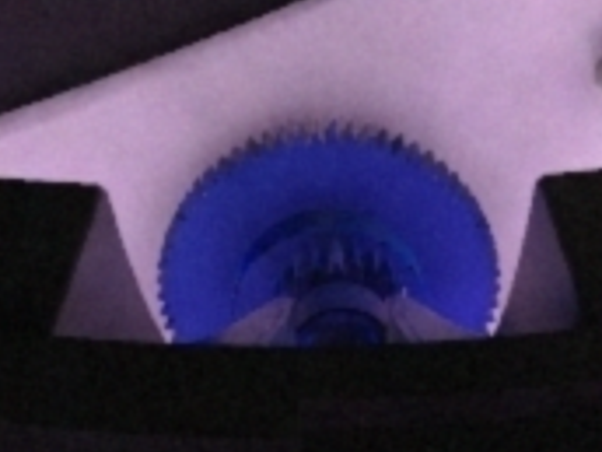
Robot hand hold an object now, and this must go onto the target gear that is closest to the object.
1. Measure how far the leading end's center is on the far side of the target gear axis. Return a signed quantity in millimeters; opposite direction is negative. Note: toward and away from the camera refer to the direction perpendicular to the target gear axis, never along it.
-4
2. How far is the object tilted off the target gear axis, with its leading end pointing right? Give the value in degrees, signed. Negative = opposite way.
-0.7
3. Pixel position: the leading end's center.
(339, 297)
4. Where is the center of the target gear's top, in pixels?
(328, 314)
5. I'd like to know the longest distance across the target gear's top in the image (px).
196 px
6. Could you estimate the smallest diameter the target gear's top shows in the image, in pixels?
167 px
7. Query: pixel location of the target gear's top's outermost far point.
(329, 395)
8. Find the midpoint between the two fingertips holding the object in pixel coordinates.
(336, 316)
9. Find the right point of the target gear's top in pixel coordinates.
(427, 311)
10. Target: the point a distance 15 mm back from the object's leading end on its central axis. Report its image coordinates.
(341, 335)
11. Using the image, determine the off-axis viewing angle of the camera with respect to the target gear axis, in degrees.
24.3°
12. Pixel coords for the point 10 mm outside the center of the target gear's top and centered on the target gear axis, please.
(328, 338)
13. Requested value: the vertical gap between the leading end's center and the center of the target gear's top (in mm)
2 mm
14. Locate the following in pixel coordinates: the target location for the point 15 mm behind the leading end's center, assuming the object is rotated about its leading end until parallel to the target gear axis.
(339, 334)
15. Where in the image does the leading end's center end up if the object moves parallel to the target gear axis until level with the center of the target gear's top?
(338, 294)
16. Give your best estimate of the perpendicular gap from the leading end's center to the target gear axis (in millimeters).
4 mm
